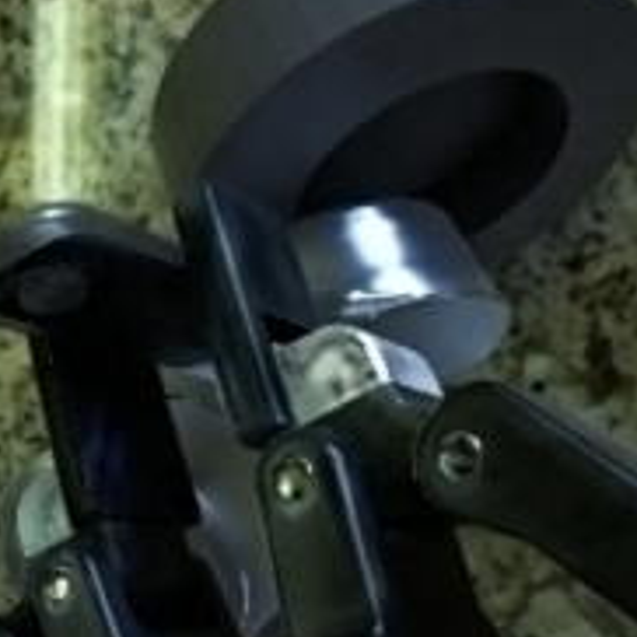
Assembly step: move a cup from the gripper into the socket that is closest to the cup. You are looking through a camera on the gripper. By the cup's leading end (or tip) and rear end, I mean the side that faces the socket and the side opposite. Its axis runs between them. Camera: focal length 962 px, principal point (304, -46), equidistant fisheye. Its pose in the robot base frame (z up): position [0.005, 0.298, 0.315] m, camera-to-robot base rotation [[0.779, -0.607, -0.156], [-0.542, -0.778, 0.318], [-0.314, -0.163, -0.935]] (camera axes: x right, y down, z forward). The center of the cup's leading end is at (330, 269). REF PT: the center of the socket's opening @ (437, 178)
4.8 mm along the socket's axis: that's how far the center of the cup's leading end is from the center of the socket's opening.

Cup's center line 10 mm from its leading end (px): (347, 309)
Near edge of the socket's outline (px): (407, 94)
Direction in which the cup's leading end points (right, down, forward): [-0.33, -0.65, 0.68]
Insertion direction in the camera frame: [-0.33, -0.61, 0.72]
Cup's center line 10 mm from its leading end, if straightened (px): (347, 307)
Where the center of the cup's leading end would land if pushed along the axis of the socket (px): (322, 251)

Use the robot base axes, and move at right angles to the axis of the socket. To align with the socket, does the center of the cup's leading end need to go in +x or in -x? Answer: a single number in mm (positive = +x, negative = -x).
28.9

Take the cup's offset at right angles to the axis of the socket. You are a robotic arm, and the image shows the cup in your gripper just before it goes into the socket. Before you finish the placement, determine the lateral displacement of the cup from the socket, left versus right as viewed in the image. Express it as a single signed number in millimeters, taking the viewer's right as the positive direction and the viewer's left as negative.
-28.3 mm

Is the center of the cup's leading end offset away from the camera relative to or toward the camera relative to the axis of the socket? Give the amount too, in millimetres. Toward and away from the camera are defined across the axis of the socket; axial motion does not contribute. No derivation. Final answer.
Away, 6.4 mm

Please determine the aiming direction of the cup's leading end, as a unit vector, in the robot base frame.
[0.03, 0.90, -0.43]

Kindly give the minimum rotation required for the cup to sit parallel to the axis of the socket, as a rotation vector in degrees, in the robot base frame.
[-3, 1, 2]

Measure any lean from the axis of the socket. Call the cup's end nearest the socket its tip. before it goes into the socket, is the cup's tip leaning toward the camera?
yes
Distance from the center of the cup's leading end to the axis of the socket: 29.0 mm
